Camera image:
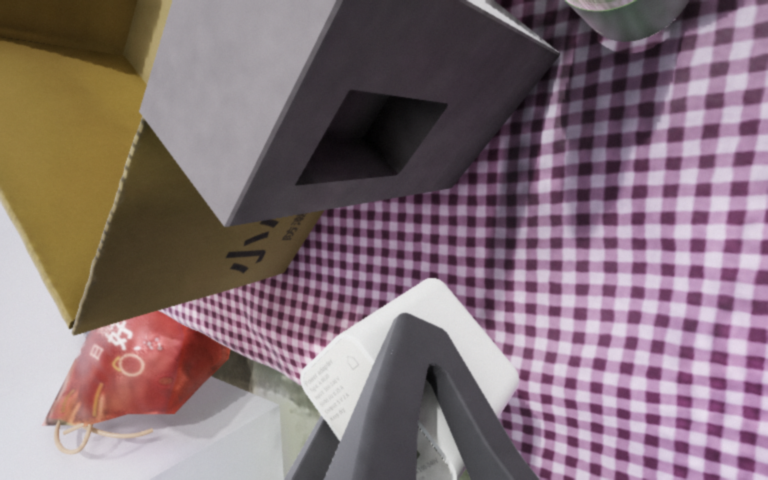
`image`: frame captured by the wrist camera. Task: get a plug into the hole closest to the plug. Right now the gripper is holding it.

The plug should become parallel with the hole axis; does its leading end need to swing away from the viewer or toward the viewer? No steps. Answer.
Away
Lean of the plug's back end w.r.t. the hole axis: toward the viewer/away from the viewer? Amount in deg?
Away, 6°
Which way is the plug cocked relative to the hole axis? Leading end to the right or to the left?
Right
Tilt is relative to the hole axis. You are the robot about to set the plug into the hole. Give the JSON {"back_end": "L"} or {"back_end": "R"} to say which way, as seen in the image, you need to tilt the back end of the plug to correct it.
{"back_end": "R"}
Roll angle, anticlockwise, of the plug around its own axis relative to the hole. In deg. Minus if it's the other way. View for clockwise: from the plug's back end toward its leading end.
+1
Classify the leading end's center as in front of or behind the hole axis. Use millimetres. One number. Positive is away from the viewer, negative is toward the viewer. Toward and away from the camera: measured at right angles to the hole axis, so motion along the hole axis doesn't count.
+16.1
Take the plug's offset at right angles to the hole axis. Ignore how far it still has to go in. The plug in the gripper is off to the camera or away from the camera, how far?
Away from the camera, 16.1 mm.
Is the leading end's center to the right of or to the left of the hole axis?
Left
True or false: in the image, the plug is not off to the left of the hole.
False
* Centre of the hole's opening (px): (379, 141)
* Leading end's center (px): (370, 319)
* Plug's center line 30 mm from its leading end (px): (441, 409)
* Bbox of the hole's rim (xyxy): [294, 89, 449, 185]
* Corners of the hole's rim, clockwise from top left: (349, 89), (449, 103), (398, 175), (294, 185)
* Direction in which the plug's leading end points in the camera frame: [-0.62, -0.76, 0.20]
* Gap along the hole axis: 31.2 mm
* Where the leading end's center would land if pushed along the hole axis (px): (305, 238)
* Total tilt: 6°
